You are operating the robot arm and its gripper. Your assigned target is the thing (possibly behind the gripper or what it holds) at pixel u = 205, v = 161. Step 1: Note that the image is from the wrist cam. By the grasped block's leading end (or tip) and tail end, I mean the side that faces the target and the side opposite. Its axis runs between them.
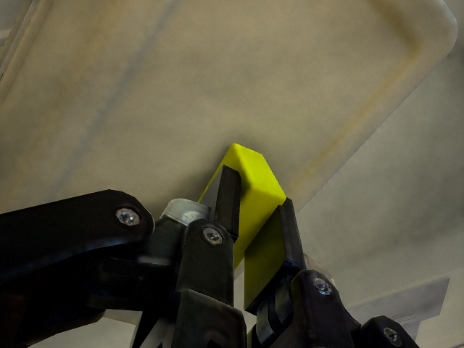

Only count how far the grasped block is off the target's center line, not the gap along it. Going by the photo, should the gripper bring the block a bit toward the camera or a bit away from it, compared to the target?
A bit toward the camera, 18.8 mm.
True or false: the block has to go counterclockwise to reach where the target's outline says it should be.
False.
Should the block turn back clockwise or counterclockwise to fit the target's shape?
clockwise
